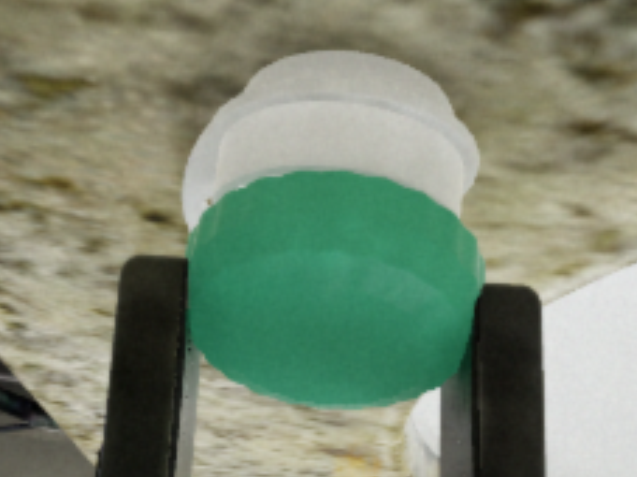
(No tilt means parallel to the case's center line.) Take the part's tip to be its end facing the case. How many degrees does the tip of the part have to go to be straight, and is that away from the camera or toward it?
15°, toward the camera

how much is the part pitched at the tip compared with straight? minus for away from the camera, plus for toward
-15°

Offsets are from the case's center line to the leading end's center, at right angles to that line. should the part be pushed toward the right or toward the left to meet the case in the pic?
toward the left

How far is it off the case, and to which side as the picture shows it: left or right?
1 mm to the right
